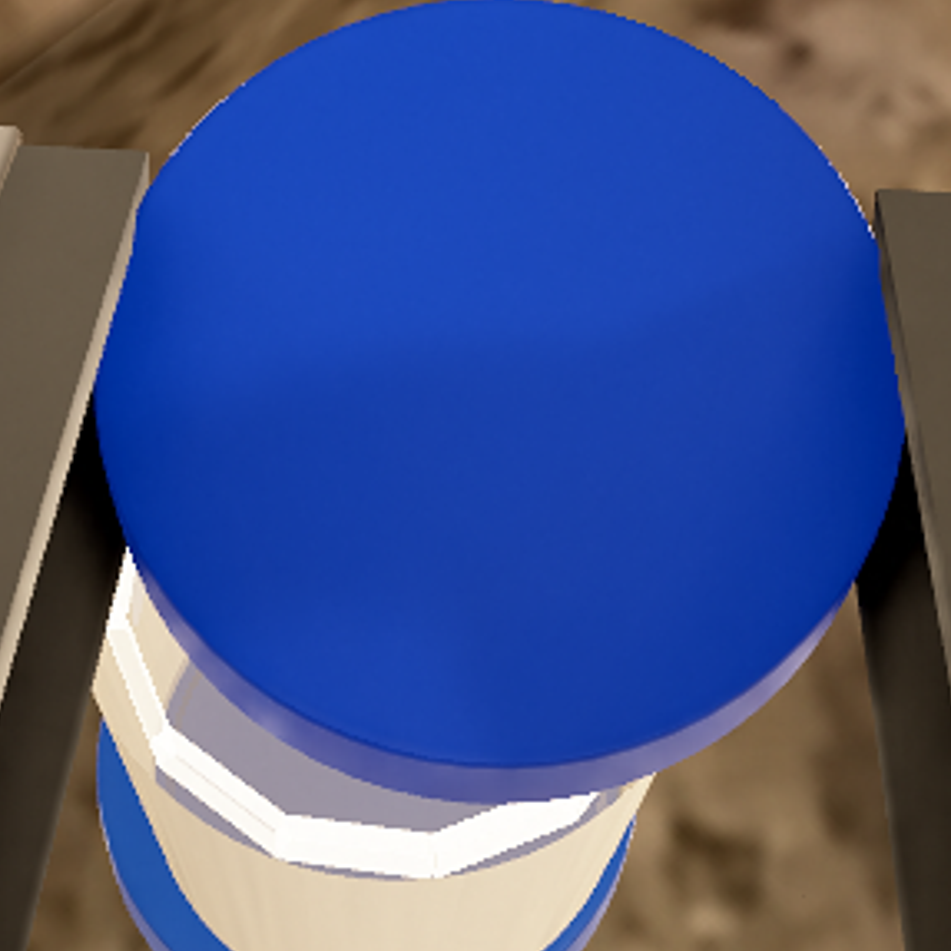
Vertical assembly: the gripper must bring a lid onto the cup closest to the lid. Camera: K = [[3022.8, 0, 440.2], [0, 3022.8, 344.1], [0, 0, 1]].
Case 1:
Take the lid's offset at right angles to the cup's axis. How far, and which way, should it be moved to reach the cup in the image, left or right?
5.4 mm left
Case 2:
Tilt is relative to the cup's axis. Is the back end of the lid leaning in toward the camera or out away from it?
toward
